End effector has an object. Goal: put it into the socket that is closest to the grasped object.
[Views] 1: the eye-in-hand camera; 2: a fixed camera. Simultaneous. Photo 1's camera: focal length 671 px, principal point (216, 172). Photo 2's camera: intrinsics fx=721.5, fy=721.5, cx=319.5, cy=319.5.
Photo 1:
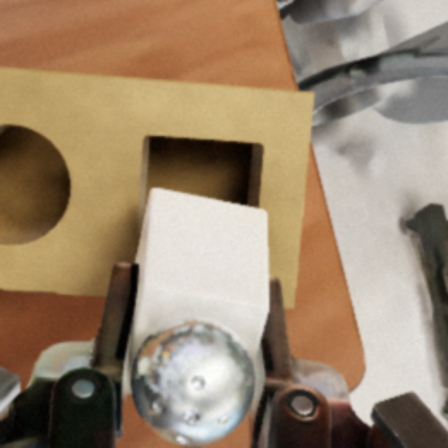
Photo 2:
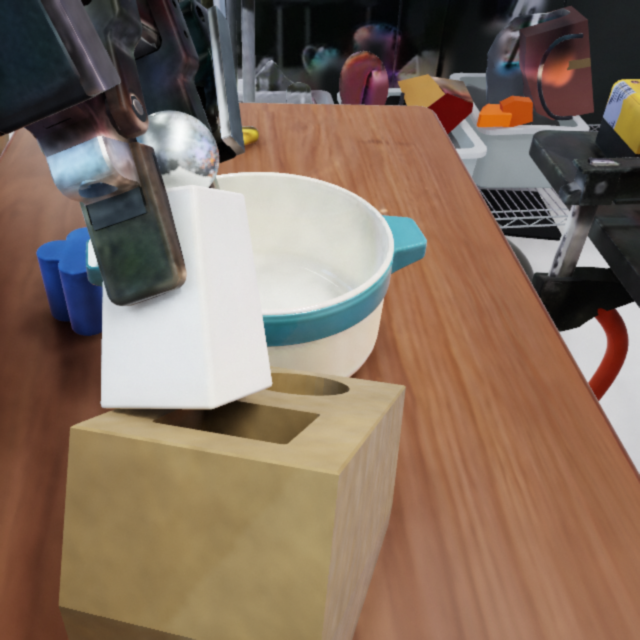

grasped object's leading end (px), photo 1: (197, 251)
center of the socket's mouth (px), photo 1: (199, 199)
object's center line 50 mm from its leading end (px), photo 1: (194, 336)
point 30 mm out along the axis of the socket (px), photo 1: (201, 217)
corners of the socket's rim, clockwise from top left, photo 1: (143, 134), (264, 143), (254, 262), (135, 254)
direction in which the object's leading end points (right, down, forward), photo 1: [-0.02, -0.28, 0.96]
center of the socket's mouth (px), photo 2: (241, 417)
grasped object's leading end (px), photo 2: (190, 397)
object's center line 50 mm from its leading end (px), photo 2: (176, 220)
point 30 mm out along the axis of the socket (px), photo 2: (251, 311)
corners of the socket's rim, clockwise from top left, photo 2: (149, 421), (206, 396), (321, 414), (286, 445)
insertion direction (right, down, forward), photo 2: [-0.10, 0.99, 0.11]
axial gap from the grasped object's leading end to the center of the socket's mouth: 3.5 mm
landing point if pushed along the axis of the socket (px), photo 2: (189, 409)
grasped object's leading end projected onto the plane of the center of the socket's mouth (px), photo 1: (197, 248)

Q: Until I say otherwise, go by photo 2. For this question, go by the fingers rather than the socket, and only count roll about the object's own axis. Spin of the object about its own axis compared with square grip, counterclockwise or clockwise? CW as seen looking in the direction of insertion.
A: clockwise

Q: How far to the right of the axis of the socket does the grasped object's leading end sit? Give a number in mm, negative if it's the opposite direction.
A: -14.6

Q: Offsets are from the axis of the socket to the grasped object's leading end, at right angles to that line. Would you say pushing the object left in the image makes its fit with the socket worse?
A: Yes

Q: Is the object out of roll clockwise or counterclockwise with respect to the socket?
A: clockwise

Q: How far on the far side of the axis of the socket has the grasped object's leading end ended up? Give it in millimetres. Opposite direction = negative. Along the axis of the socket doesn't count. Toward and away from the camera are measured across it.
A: +5.2

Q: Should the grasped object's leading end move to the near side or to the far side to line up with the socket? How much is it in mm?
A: near side, 5.2 mm

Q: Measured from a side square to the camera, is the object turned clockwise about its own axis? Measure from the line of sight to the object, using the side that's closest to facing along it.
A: yes

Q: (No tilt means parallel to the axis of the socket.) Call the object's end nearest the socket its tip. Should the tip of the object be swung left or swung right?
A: It should be swung left.

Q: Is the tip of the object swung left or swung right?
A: It's swung right.

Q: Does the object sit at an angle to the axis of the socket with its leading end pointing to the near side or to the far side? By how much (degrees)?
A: near side, 4 degrees

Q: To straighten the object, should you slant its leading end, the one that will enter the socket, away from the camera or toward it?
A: away
